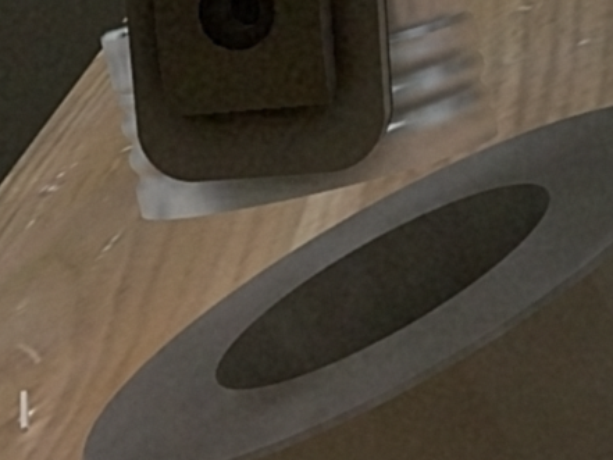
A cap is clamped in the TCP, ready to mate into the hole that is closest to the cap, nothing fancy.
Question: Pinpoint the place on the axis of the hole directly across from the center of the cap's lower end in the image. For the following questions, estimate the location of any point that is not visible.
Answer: [315, 174]
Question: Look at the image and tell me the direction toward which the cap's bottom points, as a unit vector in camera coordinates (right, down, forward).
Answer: [0.24, 0.95, 0.21]
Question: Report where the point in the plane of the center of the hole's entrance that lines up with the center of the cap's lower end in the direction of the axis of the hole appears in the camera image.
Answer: [380, 284]
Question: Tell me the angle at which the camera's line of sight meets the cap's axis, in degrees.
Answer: 84°
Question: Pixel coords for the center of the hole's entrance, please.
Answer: [378, 285]
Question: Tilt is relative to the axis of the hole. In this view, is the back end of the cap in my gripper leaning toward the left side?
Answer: No
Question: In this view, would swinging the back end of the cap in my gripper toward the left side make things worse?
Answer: No
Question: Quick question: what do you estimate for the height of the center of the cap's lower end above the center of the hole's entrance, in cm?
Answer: 1.28 cm
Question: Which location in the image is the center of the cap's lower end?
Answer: [317, 173]
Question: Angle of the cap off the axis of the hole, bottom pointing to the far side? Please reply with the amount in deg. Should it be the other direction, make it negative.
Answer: -5
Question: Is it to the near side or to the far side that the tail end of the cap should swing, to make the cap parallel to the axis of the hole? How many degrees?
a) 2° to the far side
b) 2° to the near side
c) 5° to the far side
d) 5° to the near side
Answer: d
